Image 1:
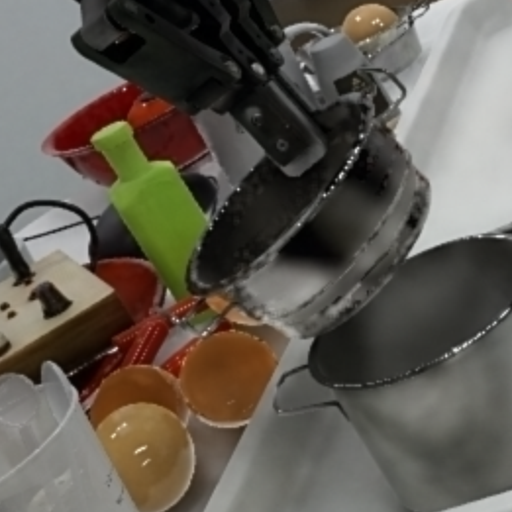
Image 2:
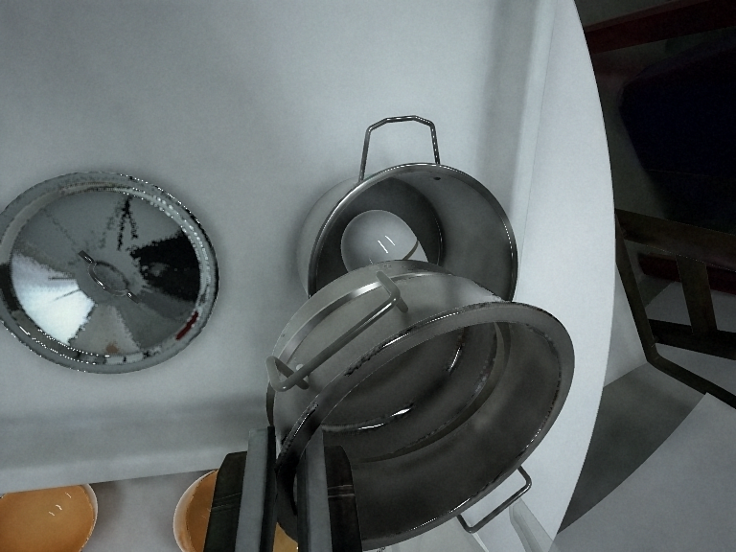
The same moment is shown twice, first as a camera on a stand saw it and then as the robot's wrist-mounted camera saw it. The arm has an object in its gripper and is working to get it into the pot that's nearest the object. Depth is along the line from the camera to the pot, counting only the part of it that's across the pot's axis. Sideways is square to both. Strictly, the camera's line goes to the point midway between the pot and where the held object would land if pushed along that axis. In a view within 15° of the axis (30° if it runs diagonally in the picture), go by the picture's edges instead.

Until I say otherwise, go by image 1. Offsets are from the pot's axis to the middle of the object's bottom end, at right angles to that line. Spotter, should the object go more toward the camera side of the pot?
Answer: Yes
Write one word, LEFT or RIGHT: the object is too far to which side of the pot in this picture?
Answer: LEFT
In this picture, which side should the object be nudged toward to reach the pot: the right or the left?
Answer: It should be nudged toward the right.
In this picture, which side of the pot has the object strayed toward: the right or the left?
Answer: It has strayed toward the left.
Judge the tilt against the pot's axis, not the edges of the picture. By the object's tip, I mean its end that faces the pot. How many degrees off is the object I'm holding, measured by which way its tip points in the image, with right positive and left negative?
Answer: 19°
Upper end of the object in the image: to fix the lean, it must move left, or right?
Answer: right
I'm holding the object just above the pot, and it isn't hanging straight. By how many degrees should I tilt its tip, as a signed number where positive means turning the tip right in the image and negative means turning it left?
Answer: -19°
